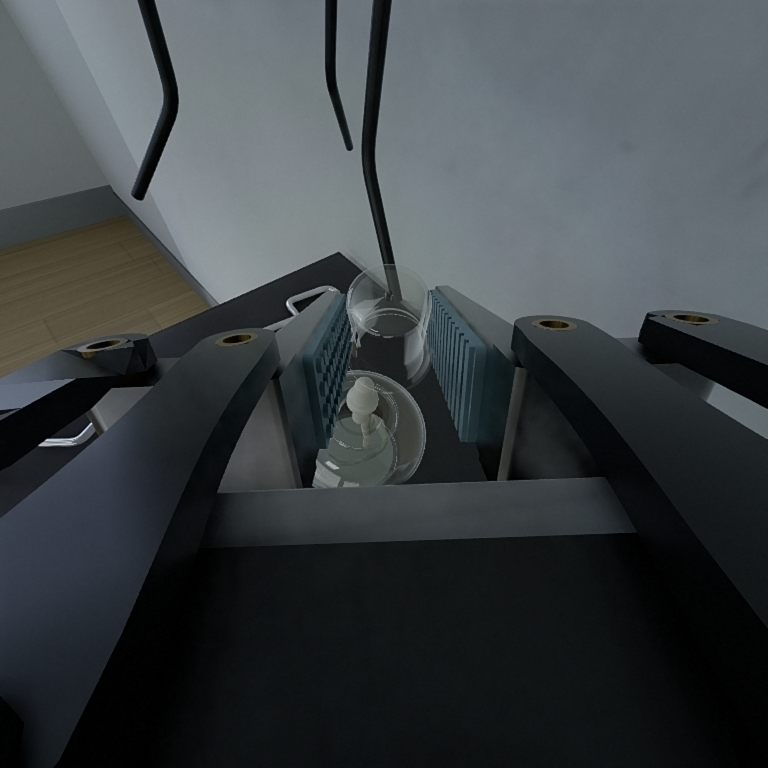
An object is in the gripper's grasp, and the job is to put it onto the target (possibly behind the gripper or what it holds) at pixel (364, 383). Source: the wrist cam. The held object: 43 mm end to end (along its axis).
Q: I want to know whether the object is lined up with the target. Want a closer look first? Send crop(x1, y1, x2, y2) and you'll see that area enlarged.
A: crop(270, 240, 460, 430)
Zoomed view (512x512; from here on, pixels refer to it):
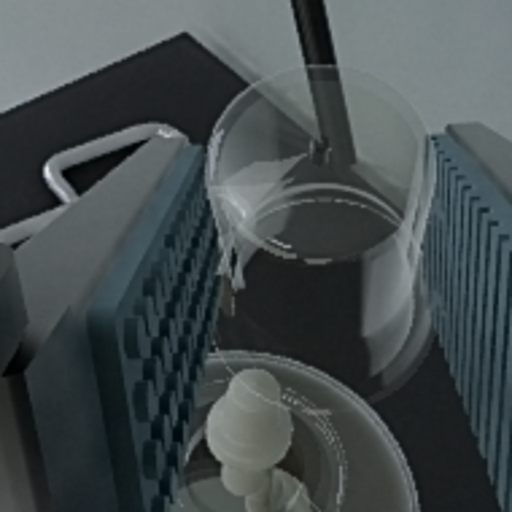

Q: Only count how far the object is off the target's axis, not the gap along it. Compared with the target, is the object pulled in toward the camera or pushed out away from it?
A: Pulled in

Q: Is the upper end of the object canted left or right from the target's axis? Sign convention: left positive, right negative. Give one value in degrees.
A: +6

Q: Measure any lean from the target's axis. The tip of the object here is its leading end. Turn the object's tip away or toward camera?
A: toward

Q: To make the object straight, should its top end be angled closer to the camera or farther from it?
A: It should be angled farther from the camera.
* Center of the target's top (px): (255, 385)
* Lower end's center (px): (323, 303)
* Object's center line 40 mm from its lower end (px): (320, 158)
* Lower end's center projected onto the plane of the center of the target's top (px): (295, 425)
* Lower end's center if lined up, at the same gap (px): (272, 256)
